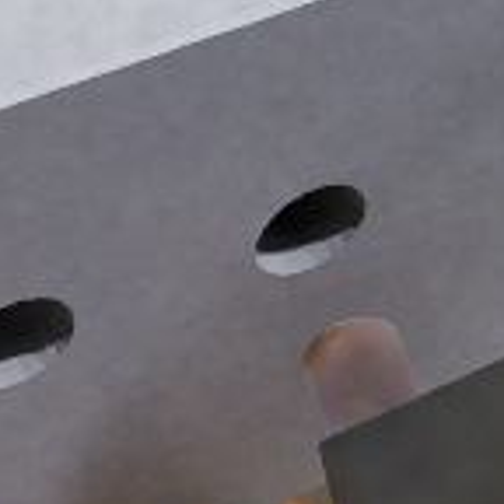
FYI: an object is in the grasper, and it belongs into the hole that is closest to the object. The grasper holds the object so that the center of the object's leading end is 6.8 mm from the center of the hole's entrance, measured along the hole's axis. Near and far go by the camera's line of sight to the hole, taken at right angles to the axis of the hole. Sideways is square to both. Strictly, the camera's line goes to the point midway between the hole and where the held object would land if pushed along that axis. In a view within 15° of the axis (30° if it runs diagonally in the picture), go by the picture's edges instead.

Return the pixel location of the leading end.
[347, 341]
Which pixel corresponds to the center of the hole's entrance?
[310, 230]
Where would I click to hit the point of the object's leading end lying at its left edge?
[300, 360]
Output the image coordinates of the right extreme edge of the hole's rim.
[363, 194]
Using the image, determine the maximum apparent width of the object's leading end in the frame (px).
100
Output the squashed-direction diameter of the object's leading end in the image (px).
44
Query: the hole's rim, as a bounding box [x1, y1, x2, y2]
[255, 184, 365, 274]
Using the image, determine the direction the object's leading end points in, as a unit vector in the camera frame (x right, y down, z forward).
[-0.27, -0.75, 0.60]
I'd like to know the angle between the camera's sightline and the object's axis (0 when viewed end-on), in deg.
65
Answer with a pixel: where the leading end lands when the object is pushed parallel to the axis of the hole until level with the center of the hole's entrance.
[301, 272]
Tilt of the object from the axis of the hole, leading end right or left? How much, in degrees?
12 deg right
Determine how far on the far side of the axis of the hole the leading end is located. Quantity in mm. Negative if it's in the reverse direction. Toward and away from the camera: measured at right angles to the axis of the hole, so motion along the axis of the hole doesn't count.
+4.2
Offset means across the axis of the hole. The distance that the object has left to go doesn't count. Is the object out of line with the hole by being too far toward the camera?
No
